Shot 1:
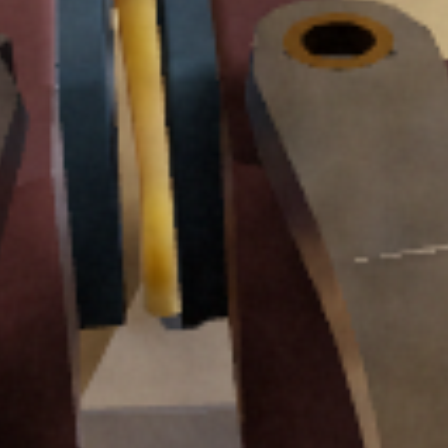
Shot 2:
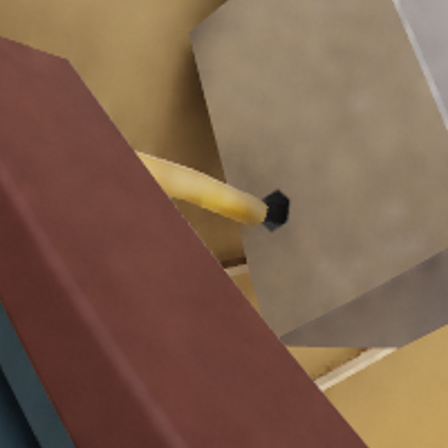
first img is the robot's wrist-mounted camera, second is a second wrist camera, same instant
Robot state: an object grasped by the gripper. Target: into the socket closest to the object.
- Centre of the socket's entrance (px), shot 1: (187, 317)
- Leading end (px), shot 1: (162, 310)
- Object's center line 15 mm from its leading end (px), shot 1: (155, 168)
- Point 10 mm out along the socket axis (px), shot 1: (169, 224)
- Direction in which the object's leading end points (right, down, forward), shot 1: [0.02, 0.95, 0.31]
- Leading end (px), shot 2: (256, 213)
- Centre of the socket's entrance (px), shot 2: (274, 210)
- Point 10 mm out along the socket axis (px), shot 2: (220, 199)
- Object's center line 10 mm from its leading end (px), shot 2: (208, 194)
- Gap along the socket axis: 0.4 mm
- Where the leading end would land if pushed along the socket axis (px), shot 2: (258, 213)
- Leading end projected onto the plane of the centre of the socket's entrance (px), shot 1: (162, 313)
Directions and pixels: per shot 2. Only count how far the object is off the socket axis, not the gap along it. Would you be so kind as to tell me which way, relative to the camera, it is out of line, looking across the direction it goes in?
Away from the camera
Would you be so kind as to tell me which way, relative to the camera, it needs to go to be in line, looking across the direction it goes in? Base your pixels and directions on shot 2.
Toward the camera
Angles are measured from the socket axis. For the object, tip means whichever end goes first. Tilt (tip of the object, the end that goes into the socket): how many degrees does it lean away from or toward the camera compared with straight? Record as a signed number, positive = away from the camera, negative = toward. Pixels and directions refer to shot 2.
5°
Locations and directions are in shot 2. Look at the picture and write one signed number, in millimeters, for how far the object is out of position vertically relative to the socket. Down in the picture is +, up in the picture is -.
+0.8 mm
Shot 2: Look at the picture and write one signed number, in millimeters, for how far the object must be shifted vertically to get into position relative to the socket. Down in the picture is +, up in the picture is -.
-0.8 mm
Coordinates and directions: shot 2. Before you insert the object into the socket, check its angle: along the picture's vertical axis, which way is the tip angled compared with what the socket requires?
Down
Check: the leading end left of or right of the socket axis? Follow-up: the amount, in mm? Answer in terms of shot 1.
2.3 mm left
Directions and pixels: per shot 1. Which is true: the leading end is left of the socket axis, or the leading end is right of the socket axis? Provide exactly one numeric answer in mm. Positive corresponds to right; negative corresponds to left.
-2.3
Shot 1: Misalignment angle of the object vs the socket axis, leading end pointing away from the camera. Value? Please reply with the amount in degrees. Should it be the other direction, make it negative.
0
